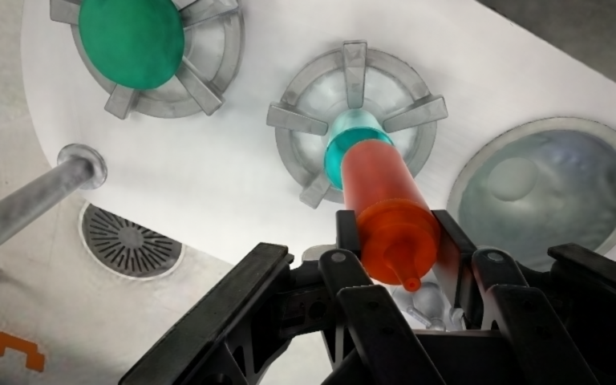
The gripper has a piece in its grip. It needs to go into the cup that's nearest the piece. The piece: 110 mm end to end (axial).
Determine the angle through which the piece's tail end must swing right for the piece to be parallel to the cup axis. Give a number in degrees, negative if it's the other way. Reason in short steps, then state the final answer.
Leading end at [371, 167]
50 mm back along its center line: [379, 210]
If it were straight, that would be at [380, 207]
The difference has a component of 1.6 px left
At about 2.21 px/mm, that's 1.6 / 2.21 = 0.7 mm
Its tail end leans asin(0.7 / 50) = 1° that way, so its leading end points right
Answer: 1
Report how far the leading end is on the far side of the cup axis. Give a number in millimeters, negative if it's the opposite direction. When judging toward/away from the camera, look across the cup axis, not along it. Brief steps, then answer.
Leading end at [371, 167], cup at [360, 162]
Gap along the axis ≈ 34.4 mm
Pushed straight in, it lands at [366, 147]
Its miss has a component of 13.4 px toward the camera
Scale that way ≈ 1.44 px/mm
Offset = 13.4 / 1.44 = 9.3 mm
Answer: -9.3
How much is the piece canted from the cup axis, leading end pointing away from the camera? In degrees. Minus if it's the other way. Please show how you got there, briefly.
If it were straight, the piece would be seen about 22° from end-on
It's seen about 24° from end-on
Its tail end leans 24 - 22 = 2° away from the camera, so its leading end points toward the camera
Answer: -2
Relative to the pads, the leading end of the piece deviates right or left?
Right
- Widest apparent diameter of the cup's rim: 71 px
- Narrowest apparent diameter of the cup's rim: 64 px
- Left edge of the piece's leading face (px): [341, 173]
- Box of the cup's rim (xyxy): [326, 128, 395, 193]
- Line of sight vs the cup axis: 21°
